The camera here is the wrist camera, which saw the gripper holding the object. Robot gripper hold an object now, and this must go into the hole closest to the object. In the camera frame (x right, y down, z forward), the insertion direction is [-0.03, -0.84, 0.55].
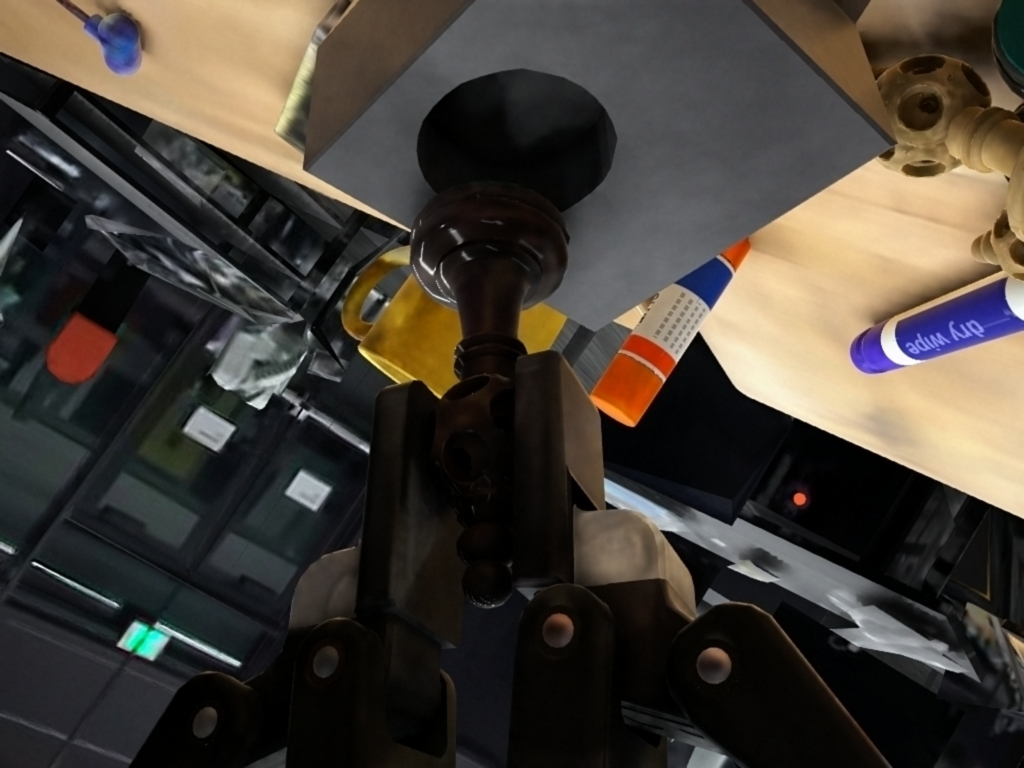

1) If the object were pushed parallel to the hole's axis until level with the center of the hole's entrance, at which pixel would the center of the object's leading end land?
(488, 222)

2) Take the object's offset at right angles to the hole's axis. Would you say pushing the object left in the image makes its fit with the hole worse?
Yes

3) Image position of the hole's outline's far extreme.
(517, 221)

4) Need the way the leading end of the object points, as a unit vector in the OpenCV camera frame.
[-0.02, -0.83, 0.55]

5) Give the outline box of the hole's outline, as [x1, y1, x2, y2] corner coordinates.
[417, 69, 615, 221]

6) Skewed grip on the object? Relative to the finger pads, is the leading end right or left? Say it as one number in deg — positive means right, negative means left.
-2

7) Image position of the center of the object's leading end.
(489, 234)

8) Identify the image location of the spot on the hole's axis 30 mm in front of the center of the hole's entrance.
(523, 293)

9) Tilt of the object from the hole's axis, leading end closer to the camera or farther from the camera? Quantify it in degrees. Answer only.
1 degree farther

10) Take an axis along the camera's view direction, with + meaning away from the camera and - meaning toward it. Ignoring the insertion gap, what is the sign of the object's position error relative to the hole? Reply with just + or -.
+

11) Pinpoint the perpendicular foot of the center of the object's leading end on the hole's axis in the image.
(516, 164)

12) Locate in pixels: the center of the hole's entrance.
(516, 151)

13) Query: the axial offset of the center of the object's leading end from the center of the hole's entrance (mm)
3.0

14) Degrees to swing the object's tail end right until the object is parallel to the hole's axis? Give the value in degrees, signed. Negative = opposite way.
1

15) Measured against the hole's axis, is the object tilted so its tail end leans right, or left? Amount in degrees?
1 degree left

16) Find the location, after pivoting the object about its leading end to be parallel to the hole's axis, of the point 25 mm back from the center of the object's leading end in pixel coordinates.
(492, 348)

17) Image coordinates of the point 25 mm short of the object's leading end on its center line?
(490, 347)

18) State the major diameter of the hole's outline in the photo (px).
199

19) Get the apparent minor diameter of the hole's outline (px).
151
